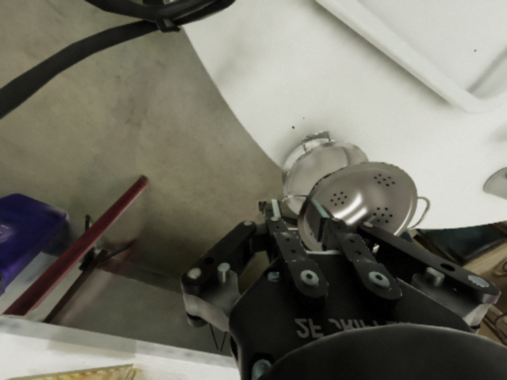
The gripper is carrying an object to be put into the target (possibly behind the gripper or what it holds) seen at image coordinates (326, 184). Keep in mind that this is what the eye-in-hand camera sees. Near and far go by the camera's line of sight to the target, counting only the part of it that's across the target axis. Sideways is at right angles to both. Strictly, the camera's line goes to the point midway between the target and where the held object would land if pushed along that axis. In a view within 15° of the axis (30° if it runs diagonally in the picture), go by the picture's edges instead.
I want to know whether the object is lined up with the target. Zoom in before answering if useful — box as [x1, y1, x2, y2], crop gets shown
[270, 110, 420, 260]
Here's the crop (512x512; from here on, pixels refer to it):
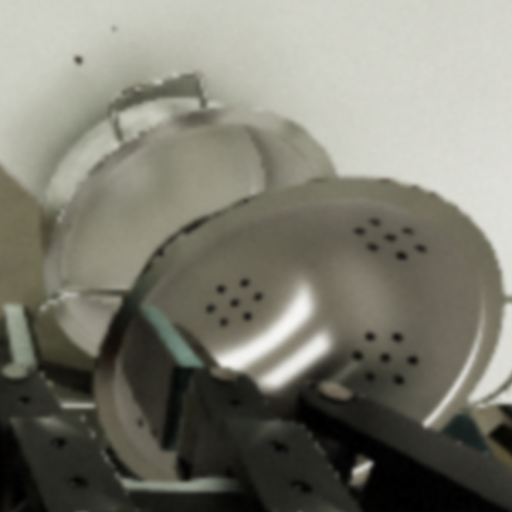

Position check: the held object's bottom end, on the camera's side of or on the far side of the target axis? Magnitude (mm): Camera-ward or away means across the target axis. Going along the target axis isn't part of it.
4 mm to the far side

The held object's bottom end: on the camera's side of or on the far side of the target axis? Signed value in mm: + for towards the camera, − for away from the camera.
-4

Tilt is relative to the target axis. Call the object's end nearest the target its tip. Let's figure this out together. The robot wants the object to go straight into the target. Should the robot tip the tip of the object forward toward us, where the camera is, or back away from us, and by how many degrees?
Forward toward us, 6 degrees.

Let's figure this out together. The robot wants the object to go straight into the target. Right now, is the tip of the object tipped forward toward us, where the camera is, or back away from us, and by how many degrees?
Back away from us, 6 degrees.

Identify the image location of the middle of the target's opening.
(192, 255)

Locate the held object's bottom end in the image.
(224, 291)

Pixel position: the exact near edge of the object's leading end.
(171, 233)

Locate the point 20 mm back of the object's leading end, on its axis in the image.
(255, 325)

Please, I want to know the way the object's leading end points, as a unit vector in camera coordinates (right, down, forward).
[-0.01, -0.44, 0.90]

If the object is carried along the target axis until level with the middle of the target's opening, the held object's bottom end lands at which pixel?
(198, 263)
